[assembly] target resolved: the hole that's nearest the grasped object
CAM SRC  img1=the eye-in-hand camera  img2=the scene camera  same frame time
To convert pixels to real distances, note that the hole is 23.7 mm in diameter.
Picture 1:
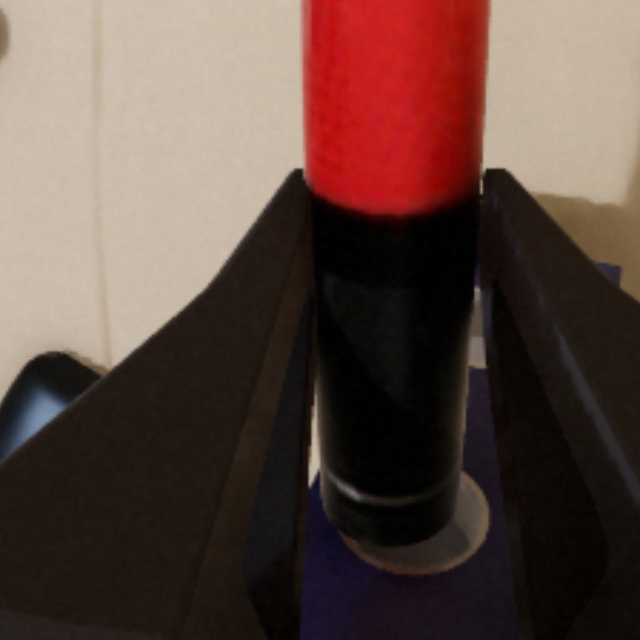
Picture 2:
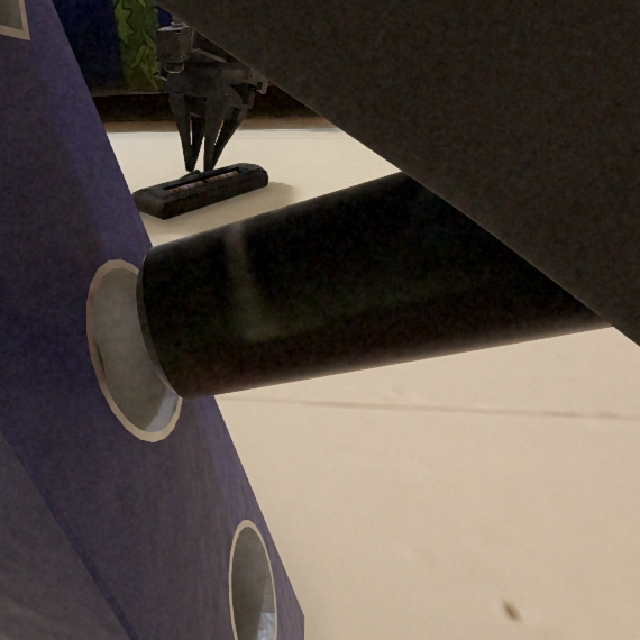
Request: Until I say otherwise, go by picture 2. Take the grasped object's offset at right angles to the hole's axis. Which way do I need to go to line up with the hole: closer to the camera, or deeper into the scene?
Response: Closer to the camera.
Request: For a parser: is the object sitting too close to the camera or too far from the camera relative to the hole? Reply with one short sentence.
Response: It is too far from the camera.
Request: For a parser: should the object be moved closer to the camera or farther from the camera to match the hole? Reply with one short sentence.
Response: It should be moved closer to the camera.
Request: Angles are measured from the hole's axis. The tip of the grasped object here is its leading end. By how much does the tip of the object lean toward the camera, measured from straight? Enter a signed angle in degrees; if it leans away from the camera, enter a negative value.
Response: 6°
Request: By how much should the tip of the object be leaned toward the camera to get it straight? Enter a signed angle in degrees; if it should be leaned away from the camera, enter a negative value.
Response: -6°
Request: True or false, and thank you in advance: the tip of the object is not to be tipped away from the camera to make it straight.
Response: False
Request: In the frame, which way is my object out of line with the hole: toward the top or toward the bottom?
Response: top
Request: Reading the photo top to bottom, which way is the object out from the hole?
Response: Toward the top
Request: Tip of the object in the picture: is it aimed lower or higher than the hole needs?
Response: higher
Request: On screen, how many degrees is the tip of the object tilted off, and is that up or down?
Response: 2°, up
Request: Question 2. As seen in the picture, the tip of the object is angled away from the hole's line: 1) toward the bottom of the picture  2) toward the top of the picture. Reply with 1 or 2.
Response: 2
